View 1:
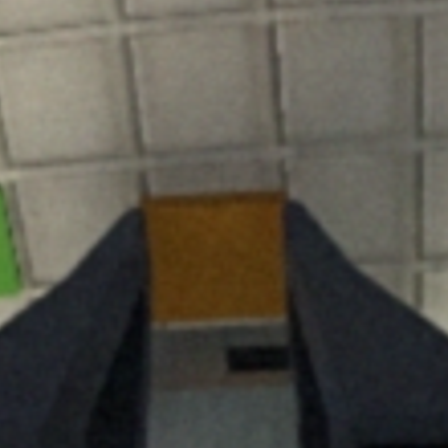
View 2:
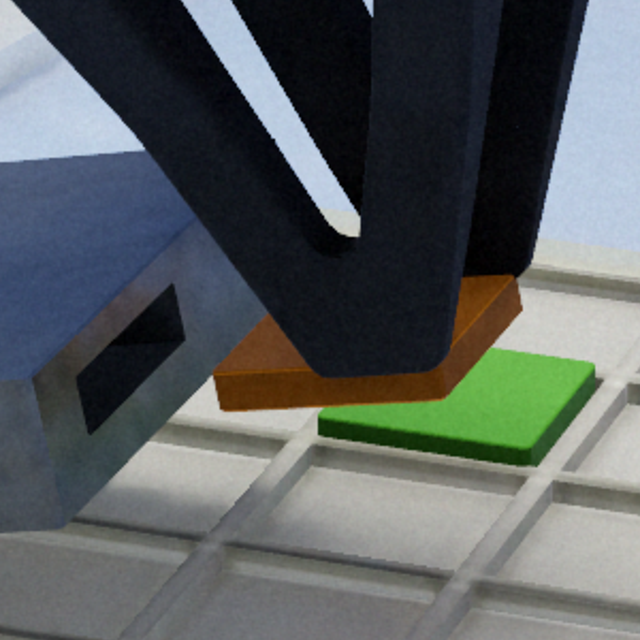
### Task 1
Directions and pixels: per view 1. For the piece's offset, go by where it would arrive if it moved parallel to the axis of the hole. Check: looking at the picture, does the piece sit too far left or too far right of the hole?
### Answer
Too far left
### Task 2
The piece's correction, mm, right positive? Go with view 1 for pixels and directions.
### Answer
13.4 mm
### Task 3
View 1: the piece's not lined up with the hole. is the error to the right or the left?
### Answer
to the left
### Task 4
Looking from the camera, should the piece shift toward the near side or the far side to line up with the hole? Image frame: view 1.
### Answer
Near side
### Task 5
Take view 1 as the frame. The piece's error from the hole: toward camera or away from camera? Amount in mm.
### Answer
Away from camera, 5.0 mm.
